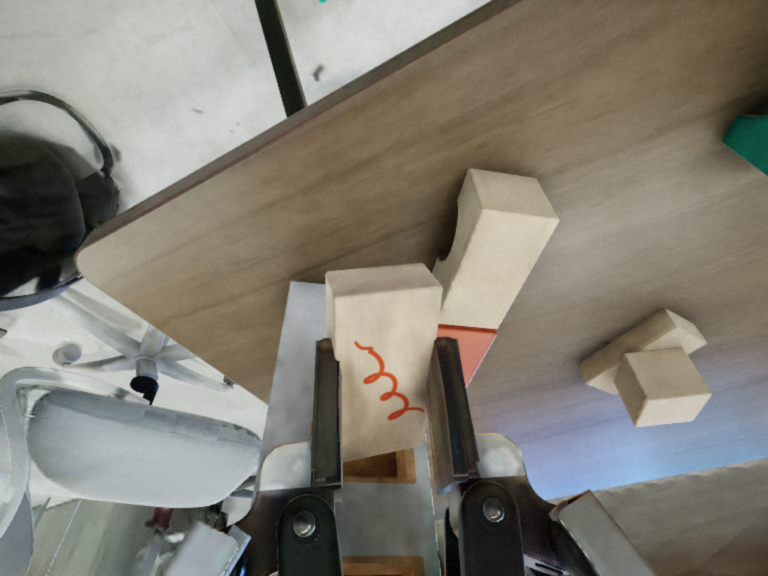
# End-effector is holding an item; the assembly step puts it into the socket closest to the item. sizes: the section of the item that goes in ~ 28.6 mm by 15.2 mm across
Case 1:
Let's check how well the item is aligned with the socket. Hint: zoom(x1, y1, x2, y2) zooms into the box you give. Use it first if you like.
zoom(230, 246, 560, 576)
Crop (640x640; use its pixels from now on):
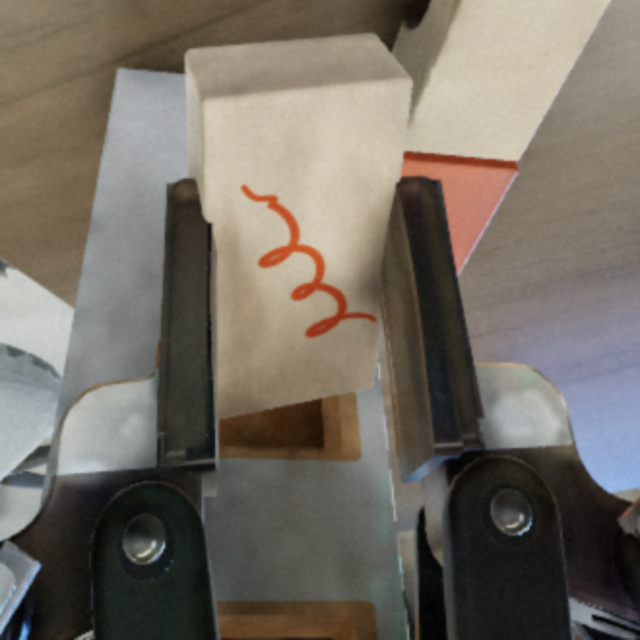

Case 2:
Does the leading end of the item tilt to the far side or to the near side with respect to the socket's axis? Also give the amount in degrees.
Near side, 13°

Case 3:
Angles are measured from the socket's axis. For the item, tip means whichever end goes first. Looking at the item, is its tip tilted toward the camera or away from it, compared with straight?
toward

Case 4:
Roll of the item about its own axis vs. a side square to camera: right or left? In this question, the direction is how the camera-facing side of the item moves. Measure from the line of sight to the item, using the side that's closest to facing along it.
Right

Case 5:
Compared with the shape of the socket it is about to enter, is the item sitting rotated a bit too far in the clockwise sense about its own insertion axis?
No

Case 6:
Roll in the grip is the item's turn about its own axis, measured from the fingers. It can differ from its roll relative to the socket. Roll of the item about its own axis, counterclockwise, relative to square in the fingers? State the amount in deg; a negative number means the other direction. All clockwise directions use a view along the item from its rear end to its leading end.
+11
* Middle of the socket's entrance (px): (256, 398)
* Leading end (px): (282, 370)
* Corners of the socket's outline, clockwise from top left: (175, 349), (335, 356), (342, 449), (167, 444)
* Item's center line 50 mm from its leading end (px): (293, 126)
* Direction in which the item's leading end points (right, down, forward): [-0.04, 0.87, 0.49]
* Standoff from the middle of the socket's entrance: 12.9 mm
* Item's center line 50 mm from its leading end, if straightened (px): (340, 194)
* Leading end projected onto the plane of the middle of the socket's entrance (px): (272, 402)
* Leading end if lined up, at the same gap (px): (266, 365)
